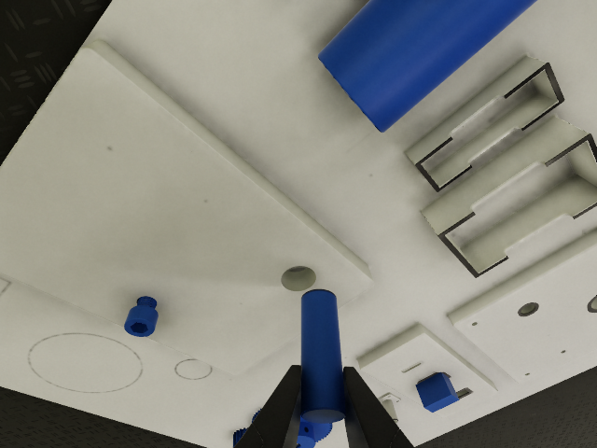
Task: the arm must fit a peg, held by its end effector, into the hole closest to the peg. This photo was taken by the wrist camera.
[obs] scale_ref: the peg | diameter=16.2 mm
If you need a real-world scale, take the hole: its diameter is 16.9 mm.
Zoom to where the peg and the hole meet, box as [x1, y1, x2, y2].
[170, 180, 420, 430]
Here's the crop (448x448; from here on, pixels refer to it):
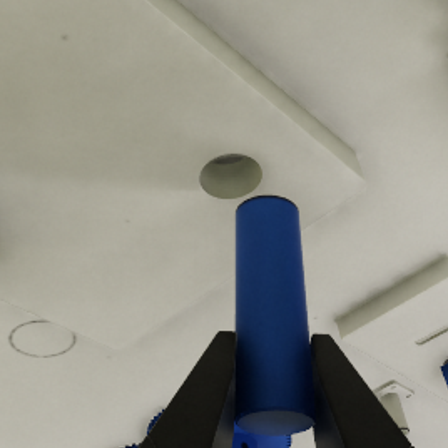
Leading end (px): [266, 212]
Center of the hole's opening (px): [230, 177]
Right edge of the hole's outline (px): [262, 172]
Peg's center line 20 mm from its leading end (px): [269, 285]
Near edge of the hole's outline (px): [226, 154]
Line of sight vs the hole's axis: 45.6°
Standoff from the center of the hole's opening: 12.4 mm
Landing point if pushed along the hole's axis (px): [260, 177]
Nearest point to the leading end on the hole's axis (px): [235, 212]
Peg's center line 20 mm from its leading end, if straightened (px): [280, 278]
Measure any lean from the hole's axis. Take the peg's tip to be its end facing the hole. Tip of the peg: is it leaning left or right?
Right.
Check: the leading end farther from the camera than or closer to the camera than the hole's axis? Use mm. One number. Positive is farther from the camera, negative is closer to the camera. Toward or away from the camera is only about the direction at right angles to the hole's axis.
1.8
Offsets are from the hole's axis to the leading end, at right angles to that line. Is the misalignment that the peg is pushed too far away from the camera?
Yes
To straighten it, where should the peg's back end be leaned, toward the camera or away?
It should be leaned toward the camera.
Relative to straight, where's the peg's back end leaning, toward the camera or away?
It's leaning away from the camera.
